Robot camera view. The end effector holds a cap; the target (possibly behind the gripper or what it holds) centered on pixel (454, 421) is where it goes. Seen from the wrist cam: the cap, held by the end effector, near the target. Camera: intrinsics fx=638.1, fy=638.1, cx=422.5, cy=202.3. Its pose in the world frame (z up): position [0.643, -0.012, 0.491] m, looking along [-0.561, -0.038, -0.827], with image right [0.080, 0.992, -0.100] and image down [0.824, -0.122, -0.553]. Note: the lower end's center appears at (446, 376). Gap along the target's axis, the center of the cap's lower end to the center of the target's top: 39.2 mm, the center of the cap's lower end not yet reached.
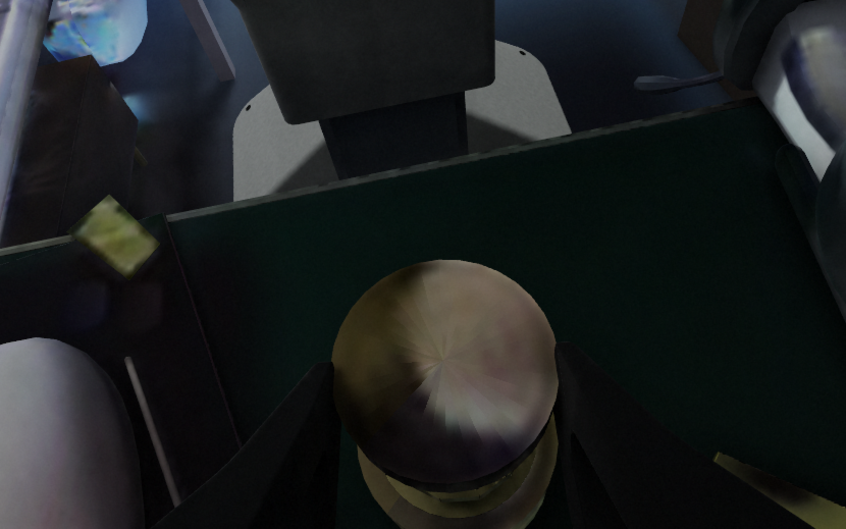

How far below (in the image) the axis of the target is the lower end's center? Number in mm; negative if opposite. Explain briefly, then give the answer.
Lower end at (446, 376), target at (454, 421)
Gap along the axis ≈ 39.2 mm
Pushed straight on, it lands at (458, 430)
Its miss has a component of 9.2 px toward the bottom of the picture
Scale that way ≈ 4.32 px/mm
Offset = 9.2 / 4.32 = 2.1 mm
=> 2.1
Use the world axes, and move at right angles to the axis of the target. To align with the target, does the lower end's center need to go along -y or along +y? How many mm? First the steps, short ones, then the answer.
Move right ≈ -0.8 mm, along [0.08, 1.00, 0.00]
Move toward the bottom of the picture ≈ -2.1 mm, along [1.00, -0.08, 0.00]
y: -0.8 × 1.0 + -2.1 × -0.08 = -0.6 mm
=> -y, 0.6 mm
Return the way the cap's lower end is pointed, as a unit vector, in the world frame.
[0.00, 0.00, -1.00]
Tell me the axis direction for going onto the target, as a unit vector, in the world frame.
[0.00, 0.00, -1.00]
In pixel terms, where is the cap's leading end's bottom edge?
(448, 493)
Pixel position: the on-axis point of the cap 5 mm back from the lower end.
(444, 367)
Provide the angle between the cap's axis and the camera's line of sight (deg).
19°
